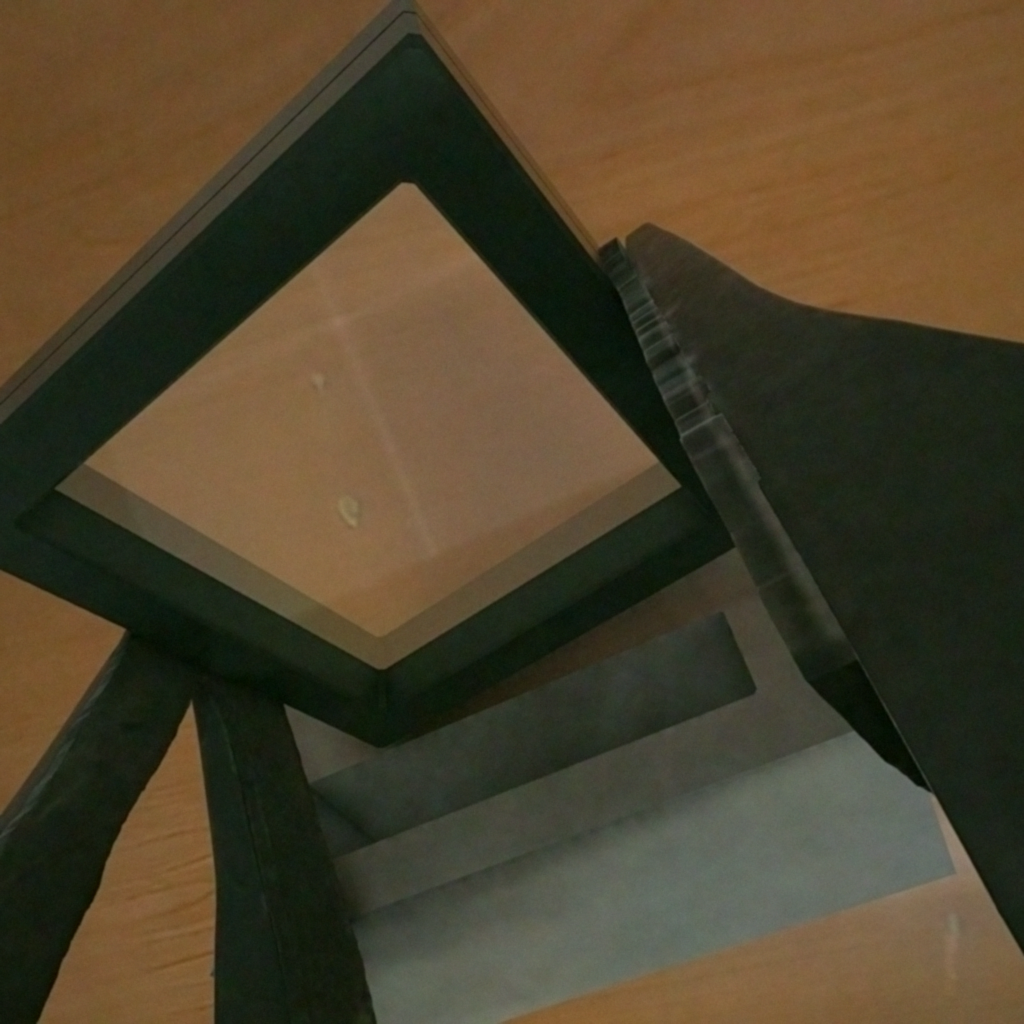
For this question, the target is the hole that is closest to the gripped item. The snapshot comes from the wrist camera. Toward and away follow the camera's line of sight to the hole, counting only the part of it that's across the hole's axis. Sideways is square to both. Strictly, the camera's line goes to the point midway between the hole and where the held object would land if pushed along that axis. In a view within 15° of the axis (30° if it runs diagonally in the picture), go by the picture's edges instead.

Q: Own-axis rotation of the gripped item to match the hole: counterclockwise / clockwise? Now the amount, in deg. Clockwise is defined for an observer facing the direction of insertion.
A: counterclockwise, 1°
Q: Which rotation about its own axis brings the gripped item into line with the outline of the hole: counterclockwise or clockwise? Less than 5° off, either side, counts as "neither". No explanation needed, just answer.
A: neither
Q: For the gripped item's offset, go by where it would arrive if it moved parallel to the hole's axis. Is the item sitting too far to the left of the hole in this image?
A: No
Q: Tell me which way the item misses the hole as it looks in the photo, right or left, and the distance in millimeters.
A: Right, 17.4 millimeters
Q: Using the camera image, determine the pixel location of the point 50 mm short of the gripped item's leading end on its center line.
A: (291, 406)
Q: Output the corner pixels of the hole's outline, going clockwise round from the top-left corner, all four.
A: (305, 784), (722, 610), (758, 692), (294, 874)
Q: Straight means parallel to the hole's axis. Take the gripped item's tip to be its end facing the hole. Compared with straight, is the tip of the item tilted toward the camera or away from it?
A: The tip is tilted 3° away from the camera.
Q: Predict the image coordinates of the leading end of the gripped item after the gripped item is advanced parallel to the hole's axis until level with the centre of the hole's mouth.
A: (582, 648)
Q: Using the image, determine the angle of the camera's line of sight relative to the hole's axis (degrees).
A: 43°
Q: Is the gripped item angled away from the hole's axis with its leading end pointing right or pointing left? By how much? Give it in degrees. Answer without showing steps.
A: right, 13°
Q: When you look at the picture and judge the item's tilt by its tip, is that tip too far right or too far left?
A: The tip is too far right.
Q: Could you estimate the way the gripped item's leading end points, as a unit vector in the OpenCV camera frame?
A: [0.60, 0.51, 0.62]
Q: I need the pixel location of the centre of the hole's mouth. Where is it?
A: (506, 744)
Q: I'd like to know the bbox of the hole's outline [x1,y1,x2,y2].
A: [294, 610, 758, 874]
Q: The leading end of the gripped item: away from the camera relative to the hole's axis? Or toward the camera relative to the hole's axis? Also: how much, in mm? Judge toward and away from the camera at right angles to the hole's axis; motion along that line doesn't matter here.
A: away, 5.3 mm
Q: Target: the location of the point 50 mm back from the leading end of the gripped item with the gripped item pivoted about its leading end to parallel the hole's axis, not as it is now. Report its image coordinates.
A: (361, 329)
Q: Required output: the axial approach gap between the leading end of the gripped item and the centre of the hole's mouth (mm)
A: 9.4 mm
